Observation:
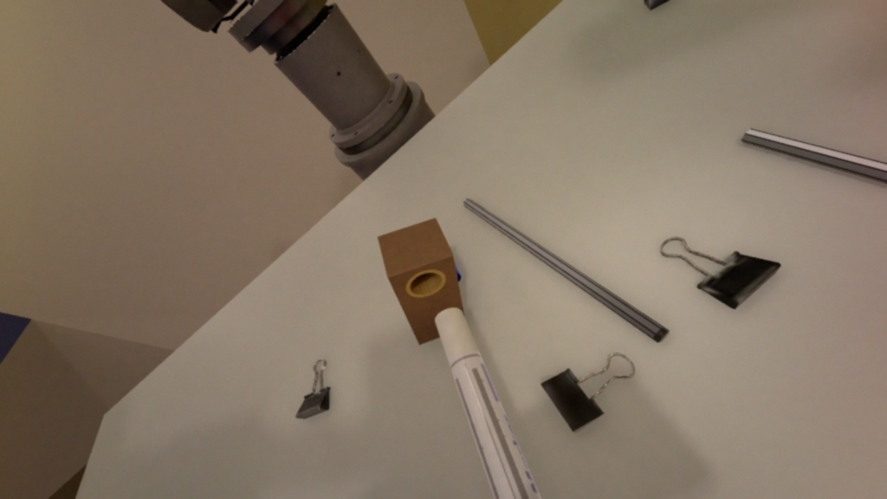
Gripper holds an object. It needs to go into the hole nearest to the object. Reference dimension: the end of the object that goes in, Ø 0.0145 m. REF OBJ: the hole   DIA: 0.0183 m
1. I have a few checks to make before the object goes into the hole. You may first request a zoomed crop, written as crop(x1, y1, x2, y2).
crop(370, 230, 570, 430)
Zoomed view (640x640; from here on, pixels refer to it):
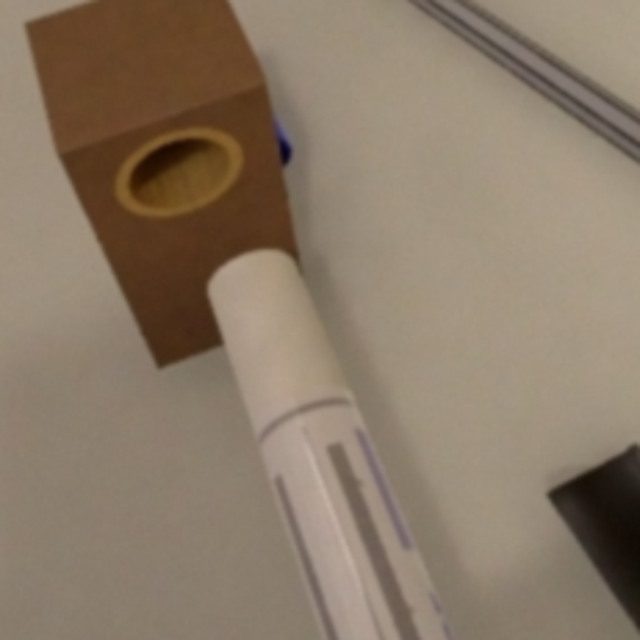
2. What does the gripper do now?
Move the object 5.0 mm left. Then guide it straight in.
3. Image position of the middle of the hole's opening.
(180, 174)
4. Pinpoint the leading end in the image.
(250, 275)
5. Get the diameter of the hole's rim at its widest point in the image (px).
107 px
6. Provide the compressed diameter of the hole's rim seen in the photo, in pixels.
64 px
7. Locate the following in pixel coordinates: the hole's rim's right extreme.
(229, 155)
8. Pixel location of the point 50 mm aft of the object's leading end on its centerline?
(376, 608)
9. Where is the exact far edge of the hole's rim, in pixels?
(191, 203)
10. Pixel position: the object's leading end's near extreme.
(242, 252)
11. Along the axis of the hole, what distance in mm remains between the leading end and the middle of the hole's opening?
22.9 mm
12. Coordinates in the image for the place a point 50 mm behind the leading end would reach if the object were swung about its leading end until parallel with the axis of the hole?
(379, 608)
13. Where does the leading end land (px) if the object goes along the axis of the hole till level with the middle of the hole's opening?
(208, 167)
